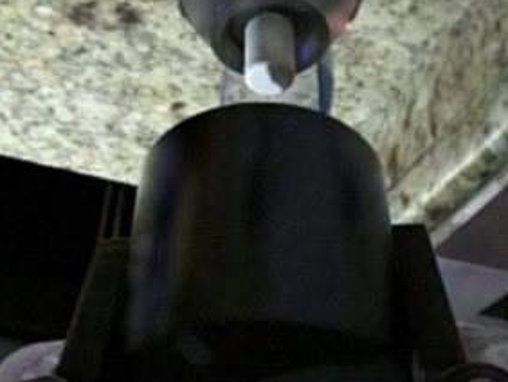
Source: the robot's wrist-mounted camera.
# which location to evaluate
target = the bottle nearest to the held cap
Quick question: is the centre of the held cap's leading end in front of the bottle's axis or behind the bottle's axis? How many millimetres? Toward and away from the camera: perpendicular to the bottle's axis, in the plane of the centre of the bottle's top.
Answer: In front, 0.3 mm

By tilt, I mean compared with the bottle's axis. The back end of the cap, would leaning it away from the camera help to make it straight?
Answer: Yes

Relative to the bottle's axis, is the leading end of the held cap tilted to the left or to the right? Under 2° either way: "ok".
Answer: ok
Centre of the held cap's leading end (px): (260, 190)
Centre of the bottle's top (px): (269, 81)
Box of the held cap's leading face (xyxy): [139, 101, 384, 260]
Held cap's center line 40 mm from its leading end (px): (260, 365)
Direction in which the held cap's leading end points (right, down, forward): [0.05, -0.71, 0.70]
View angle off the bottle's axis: 48°
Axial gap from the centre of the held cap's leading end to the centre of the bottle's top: 31.2 mm
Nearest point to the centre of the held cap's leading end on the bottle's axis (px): (269, 190)
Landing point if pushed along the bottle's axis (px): (261, 80)
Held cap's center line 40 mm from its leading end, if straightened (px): (259, 376)
